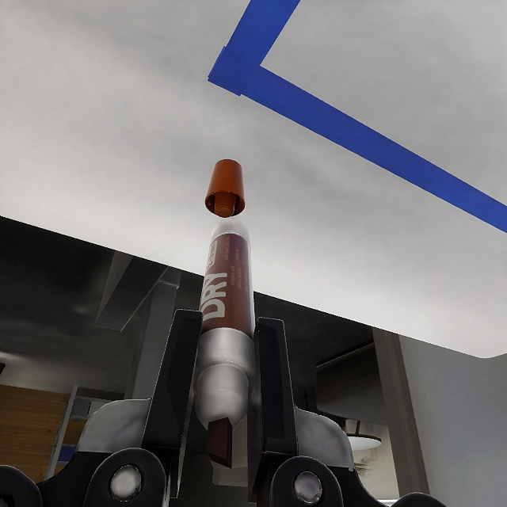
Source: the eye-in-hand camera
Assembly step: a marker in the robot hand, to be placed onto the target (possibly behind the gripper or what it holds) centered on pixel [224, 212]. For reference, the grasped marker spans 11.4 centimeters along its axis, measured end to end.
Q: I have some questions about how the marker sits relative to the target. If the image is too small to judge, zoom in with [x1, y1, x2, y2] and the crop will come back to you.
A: [170, 190, 300, 320]
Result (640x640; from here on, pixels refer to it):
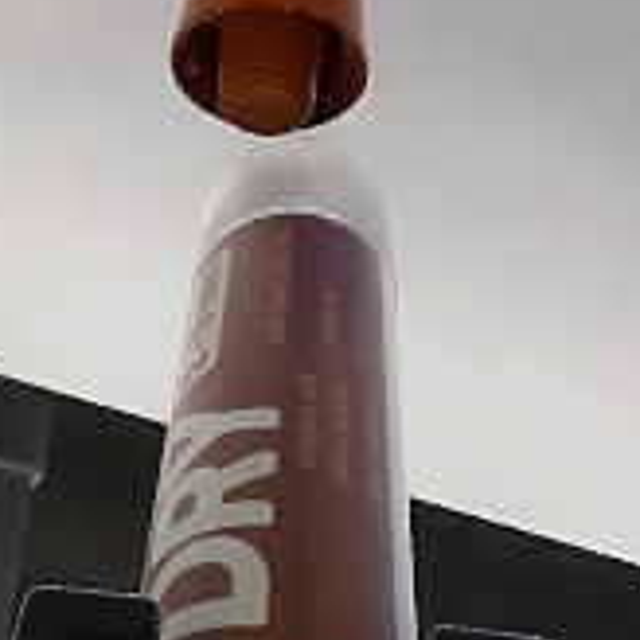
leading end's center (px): [297, 228]
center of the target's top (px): [265, 111]
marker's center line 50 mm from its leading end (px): [282, 509]
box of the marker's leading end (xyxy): [202, 139, 392, 314]
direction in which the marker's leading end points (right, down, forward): [-0.03, -0.43, 0.90]
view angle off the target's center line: 50°
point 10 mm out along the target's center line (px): [257, 195]
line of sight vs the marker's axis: 23°
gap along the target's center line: 10.4 mm
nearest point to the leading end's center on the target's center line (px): [257, 199]
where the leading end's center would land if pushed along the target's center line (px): [304, 141]
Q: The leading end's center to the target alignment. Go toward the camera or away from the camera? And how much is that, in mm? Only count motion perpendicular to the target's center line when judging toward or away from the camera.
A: toward, 4.0 mm
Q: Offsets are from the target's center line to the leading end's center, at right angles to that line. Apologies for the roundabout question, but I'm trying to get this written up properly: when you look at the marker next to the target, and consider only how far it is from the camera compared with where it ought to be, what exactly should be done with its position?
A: Move it closer to the camera
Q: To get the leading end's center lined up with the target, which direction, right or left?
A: left
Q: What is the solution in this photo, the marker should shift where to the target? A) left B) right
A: A
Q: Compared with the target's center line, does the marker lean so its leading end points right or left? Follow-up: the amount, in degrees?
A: 0°
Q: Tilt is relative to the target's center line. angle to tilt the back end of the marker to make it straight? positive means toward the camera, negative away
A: -31°
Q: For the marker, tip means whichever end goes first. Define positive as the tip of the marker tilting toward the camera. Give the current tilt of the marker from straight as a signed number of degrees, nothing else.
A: -31
